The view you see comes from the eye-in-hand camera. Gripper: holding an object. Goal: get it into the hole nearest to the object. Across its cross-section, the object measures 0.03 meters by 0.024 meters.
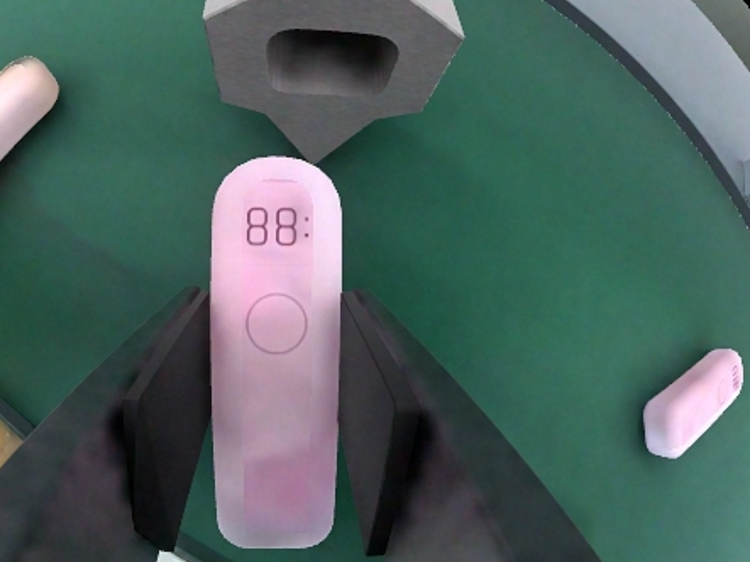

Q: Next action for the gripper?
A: Tilt the object's back end 6° towards the camera, pivoting on its leading end. Move the object 13.5 mm right and 10.9 mm towards the camera. Then guide it straight in.

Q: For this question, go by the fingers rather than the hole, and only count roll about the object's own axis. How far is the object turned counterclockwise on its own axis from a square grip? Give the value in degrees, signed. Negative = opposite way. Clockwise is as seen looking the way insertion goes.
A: -2

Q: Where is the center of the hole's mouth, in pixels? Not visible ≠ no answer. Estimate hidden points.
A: (330, 65)

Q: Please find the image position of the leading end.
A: (277, 166)

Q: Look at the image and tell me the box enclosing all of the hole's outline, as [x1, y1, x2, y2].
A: [266, 29, 398, 97]

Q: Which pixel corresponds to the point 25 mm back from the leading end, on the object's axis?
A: (276, 263)

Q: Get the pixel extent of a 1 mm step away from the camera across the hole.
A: 2.5

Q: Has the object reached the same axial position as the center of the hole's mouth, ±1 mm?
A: No

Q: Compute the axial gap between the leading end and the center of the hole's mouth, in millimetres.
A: 25.1

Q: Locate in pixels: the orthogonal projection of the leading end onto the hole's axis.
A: (334, 145)

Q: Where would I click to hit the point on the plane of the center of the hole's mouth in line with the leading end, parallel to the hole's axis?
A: (279, 90)
